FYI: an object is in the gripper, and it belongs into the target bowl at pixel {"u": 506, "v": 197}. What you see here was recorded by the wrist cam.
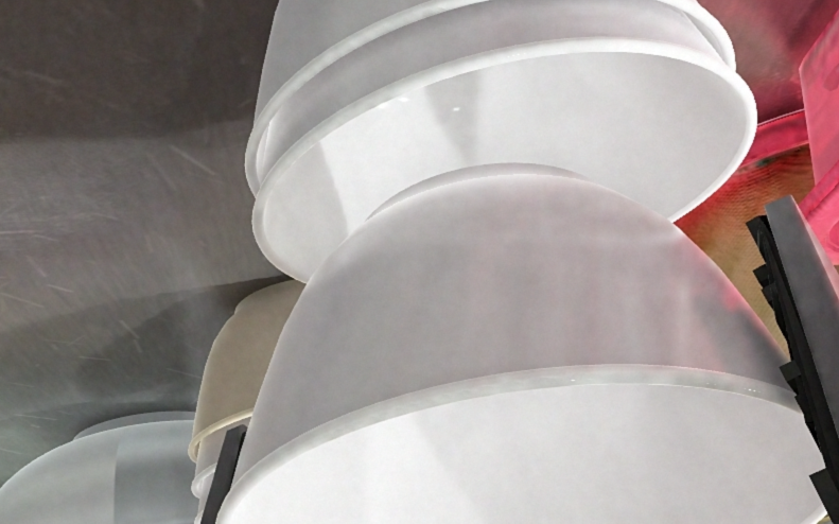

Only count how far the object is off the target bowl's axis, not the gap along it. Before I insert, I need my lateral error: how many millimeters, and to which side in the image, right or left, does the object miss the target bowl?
5.4 mm, left
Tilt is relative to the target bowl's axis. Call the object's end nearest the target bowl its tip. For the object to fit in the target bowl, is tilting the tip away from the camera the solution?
No
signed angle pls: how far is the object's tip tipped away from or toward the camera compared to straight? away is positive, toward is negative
+13°
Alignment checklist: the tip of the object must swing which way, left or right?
left
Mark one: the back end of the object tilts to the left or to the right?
left
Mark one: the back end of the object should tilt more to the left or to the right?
right
